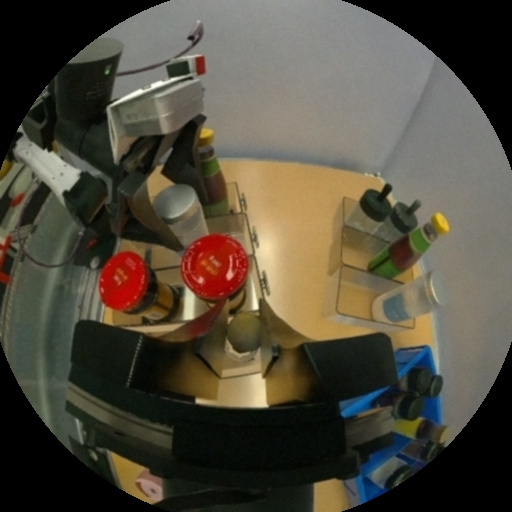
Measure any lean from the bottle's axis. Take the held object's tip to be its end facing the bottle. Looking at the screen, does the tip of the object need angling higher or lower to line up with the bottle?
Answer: Lower
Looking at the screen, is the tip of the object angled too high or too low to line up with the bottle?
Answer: Too high
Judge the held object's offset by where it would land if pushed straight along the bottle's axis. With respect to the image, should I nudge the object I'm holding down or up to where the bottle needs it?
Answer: down
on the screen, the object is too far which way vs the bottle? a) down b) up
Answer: b
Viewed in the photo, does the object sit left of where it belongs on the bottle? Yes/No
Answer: No
